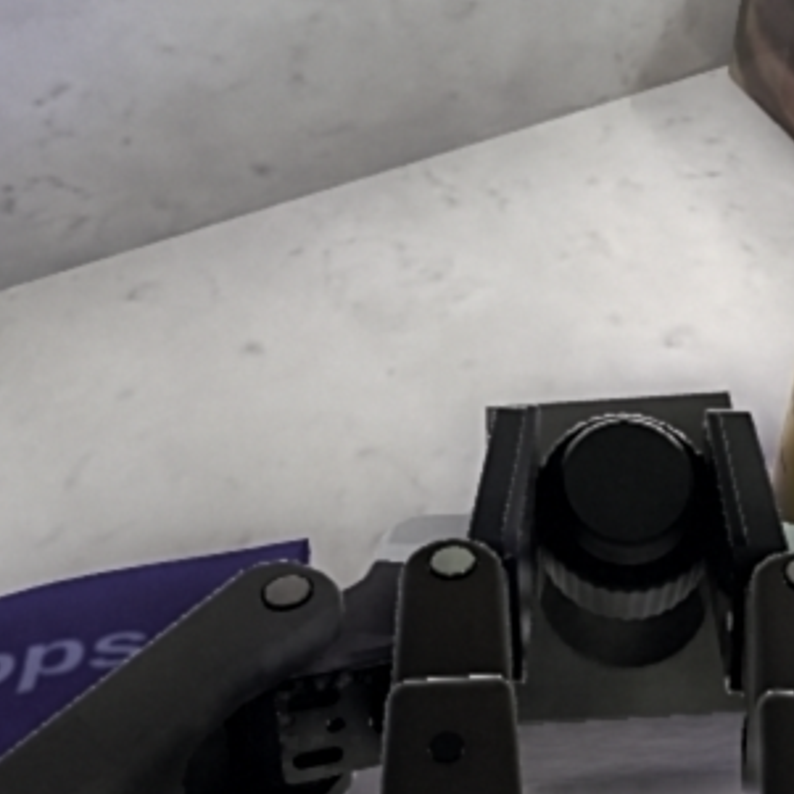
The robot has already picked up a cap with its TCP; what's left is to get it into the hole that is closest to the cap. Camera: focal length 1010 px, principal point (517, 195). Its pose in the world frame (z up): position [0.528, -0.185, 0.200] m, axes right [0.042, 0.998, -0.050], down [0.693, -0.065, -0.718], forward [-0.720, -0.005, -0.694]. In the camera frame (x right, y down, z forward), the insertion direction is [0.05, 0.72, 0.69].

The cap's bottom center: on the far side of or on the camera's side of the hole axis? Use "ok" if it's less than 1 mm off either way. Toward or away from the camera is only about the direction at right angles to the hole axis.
Camera's side
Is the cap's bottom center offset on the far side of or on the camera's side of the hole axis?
Camera's side
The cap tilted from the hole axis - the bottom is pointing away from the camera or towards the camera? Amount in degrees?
Away, 8°
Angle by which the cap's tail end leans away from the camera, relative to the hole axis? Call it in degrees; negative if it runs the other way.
-8
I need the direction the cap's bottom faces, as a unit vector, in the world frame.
[-0.14, 0.02, -0.99]
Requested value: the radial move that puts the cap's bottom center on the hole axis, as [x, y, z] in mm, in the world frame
[-2.0, 0.6, 0.0]
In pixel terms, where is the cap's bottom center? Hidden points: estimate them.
(623, 529)
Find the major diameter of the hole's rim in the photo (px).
176 px
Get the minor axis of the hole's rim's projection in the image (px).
164 px
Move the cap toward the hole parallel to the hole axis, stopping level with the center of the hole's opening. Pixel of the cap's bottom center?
(620, 590)
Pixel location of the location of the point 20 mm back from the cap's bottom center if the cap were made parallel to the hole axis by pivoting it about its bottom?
(626, 460)
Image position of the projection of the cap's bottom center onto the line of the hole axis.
(626, 517)
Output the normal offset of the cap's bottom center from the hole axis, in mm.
2.1 mm
